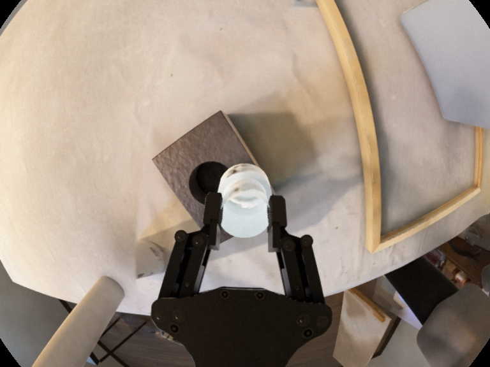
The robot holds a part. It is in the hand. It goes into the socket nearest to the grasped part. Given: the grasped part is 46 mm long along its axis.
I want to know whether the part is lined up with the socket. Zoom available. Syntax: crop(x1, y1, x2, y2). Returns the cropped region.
crop(170, 90, 340, 260)
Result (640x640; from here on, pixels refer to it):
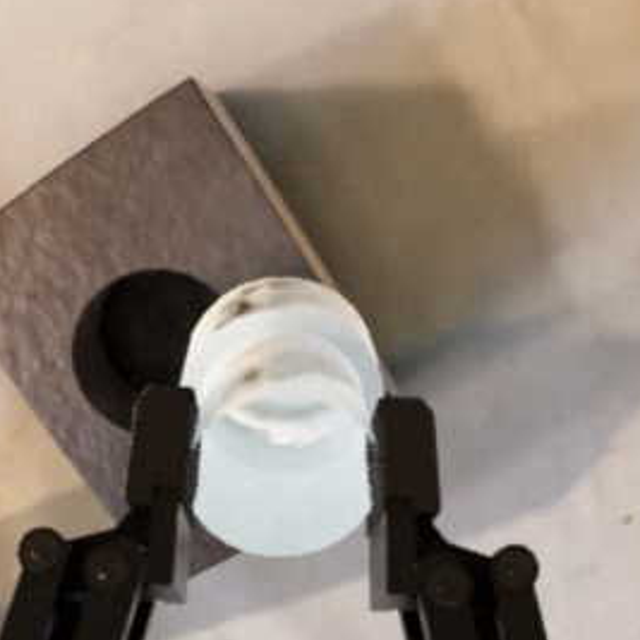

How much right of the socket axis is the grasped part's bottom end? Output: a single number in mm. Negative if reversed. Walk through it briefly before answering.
Leading end at (280, 360), socket at (156, 355)
Gap along the axis ≈ 10.5 mm
Pushed straight in, it lands at (280, 346)
Its miss has a component of 115.3 px right
Scale that way ≈ 4.53 px/mm
Offset = 115.3 / 4.53 = 25.5 mm
Answer: 25.5

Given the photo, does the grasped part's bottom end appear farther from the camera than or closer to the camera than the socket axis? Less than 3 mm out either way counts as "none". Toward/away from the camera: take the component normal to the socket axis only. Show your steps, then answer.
Leading end at (280, 360), socket at (156, 355)
Gap along the axis ≈ 10.5 mm
Pushed straight in, it lands at (280, 346)
Its miss has a component of 49.6 px closer to the camera
Scale that way ≈ 4.35 px/mm
Offset = 49.6 / 4.35 = 11.4 mm
Answer: Closer

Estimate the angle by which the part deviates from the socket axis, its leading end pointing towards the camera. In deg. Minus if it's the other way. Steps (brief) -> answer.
Leading end at (280, 360)
30 mm back along its center line: (279, 433)
If it were straight, that would be at (277, 410)
The difference has a component of 22.3 px farther from the camera
At about 5.56 px/mm, that's 22.3 / 5.56 = 4.0 mm
Its rear end leans asin(4.0 / 30) = 8° that way, so its leading end points closer to the camera
Answer: 8

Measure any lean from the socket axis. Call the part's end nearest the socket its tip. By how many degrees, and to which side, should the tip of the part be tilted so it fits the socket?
3° to the right

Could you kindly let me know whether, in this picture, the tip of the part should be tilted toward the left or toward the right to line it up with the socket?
The tip should be tilted toward the right.

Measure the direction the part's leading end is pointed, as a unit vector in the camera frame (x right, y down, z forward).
[0.00, -0.41, 0.91]

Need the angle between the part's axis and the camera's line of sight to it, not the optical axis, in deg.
25 deg
